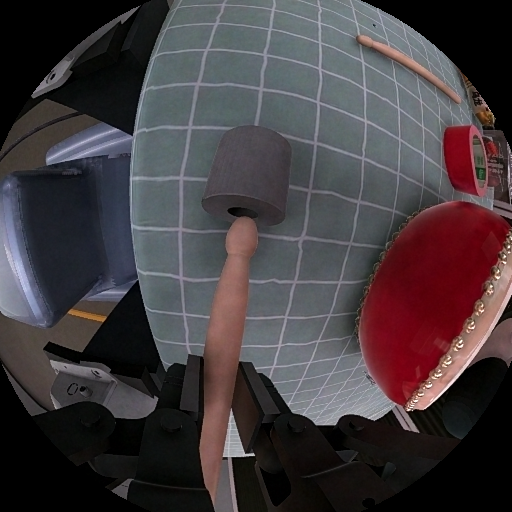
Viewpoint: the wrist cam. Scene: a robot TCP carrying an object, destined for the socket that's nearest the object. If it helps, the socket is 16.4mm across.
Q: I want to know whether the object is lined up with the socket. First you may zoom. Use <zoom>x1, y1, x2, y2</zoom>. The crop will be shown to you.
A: <zoom>160, 170, 320, 330</zoom>
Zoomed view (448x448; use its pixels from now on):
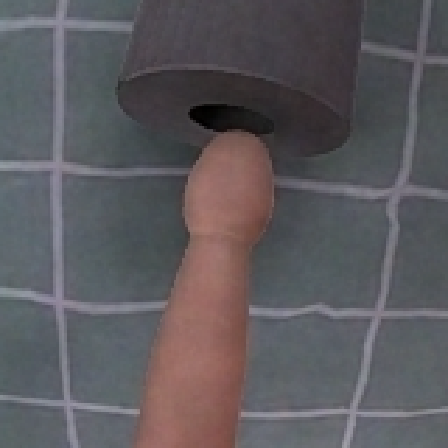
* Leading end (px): [241, 134]
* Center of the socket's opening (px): [231, 121]
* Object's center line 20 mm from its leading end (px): [219, 249]
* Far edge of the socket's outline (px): [229, 134]
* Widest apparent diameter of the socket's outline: 88 px
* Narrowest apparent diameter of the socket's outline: 29 px
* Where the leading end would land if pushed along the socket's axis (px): [247, 105]
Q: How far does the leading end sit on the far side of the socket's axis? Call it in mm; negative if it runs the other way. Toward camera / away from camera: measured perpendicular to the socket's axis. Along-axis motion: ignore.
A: -9.7
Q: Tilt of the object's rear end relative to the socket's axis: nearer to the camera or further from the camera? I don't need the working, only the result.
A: Nearer
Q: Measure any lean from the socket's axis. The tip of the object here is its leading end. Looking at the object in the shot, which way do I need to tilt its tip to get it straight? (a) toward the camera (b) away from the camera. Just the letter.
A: a
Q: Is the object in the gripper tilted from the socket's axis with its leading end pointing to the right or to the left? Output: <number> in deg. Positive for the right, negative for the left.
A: 1
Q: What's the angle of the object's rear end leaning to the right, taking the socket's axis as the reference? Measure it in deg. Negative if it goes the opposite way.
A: -1
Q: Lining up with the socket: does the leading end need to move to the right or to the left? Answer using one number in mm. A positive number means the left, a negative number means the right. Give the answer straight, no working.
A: 2.2
